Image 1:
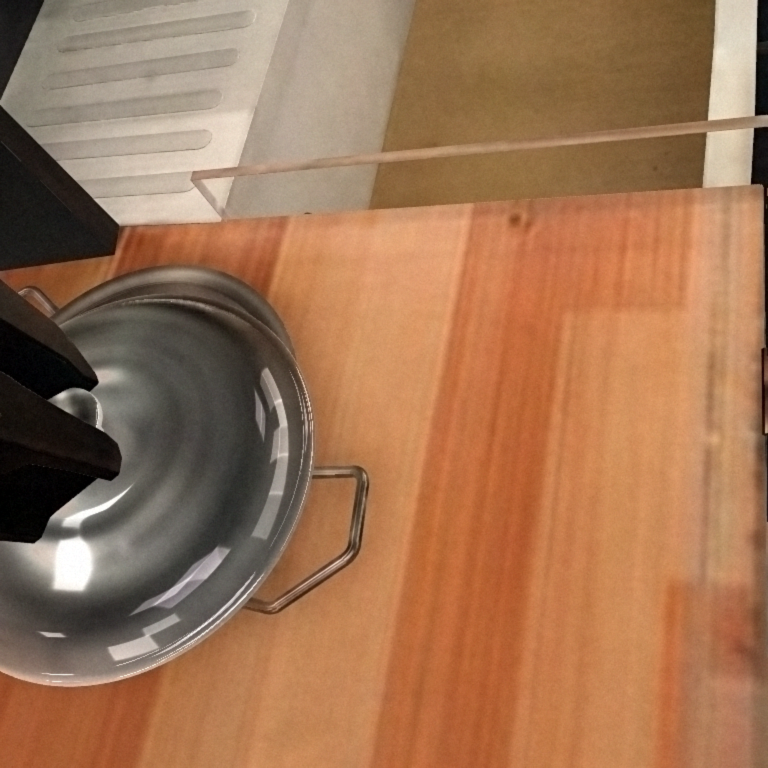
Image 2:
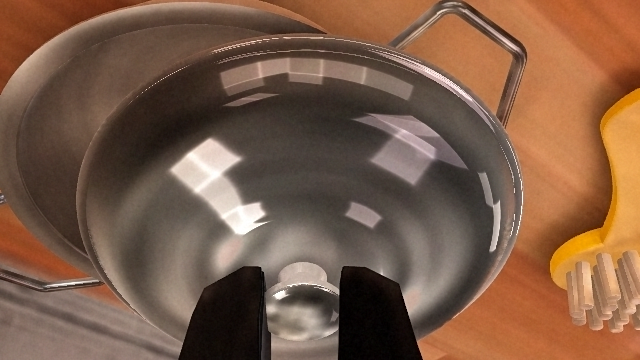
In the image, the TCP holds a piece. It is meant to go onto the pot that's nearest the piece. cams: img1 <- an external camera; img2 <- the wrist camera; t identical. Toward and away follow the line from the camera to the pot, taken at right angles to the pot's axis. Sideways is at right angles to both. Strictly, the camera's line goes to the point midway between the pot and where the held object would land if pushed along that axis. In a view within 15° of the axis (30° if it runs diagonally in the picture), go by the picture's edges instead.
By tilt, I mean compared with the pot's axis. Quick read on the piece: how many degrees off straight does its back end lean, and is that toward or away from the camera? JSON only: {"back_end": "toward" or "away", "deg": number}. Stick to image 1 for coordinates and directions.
{"back_end": "toward", "deg": 3}
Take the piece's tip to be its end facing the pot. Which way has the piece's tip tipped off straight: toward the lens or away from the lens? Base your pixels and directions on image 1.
Away from the lens, by 3°.
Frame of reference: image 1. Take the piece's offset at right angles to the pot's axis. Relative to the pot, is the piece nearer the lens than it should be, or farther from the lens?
Nearer
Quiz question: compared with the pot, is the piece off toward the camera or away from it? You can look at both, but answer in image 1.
Toward it
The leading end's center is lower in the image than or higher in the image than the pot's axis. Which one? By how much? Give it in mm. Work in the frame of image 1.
lower, 8 mm
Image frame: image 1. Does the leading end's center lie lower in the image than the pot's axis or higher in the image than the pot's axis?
lower
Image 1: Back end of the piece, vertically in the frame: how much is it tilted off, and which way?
6°, up
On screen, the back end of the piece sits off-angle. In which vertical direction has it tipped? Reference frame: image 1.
Up
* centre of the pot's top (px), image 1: (120, 429)
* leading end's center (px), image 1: (116, 468)
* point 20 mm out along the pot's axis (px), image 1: (68, 395)
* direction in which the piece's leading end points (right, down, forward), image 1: [0.23, 0.48, 0.84]
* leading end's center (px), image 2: (302, 230)
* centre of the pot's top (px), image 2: (216, 190)
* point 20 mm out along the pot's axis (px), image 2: (208, 262)
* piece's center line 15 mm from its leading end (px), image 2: (304, 284)
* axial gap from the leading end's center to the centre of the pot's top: 13 mm
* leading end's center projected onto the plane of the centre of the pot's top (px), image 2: (302, 186)
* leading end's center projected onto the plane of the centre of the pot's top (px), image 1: (148, 487)
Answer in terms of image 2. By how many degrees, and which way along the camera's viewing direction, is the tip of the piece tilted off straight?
6° away from the camera
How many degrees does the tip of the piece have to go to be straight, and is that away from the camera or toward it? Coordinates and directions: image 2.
6°, toward the camera
